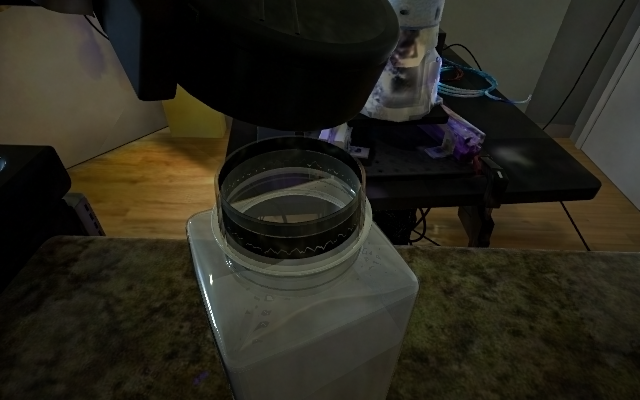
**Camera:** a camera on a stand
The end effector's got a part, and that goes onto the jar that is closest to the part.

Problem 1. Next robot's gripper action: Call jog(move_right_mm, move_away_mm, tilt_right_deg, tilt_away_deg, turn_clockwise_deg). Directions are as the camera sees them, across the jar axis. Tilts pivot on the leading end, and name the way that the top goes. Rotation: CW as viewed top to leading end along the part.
jog(4.1, 0.0, -17, 14, 0)

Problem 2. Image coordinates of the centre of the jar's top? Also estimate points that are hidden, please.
[290, 173]

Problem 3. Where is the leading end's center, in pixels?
[269, 56]

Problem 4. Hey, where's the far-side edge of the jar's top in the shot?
[287, 134]

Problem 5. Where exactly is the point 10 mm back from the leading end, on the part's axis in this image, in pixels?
[278, 19]

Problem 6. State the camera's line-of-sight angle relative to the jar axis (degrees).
54°

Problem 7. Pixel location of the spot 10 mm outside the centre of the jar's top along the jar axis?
[289, 147]

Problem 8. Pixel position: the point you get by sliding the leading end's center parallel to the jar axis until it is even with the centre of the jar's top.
[278, 174]
